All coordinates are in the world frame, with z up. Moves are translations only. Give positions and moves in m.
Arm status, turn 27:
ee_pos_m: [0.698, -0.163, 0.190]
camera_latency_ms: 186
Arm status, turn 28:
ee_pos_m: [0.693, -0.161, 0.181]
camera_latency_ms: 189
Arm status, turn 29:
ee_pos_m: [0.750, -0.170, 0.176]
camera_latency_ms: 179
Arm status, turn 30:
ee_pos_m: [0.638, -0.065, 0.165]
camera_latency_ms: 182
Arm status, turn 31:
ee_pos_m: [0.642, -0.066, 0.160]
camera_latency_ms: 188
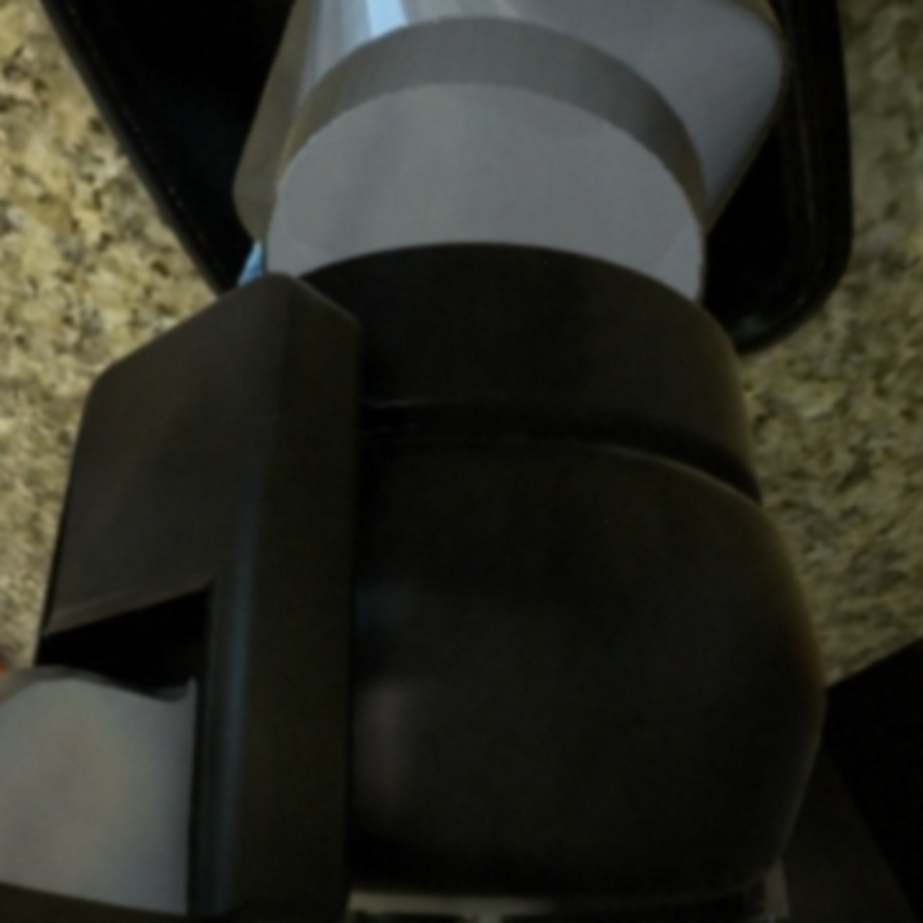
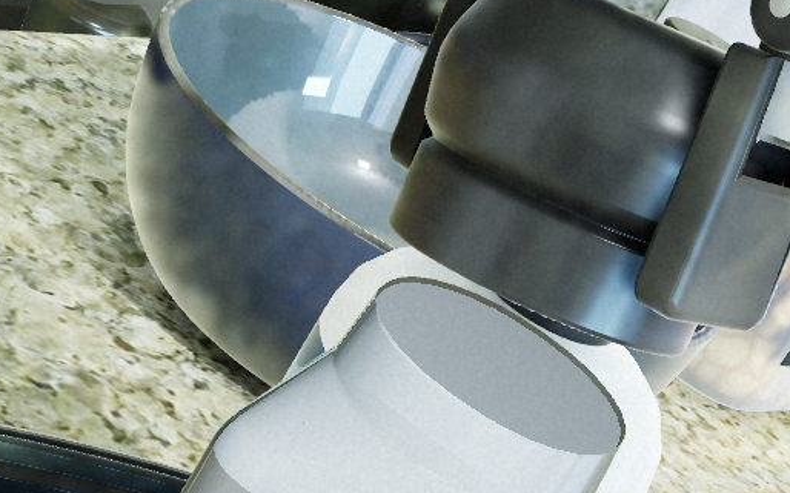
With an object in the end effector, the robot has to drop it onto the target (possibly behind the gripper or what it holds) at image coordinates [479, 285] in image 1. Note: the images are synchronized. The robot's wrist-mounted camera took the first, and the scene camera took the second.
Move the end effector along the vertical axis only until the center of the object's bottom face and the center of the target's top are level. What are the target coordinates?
[0.642, -0.066, 0.150]
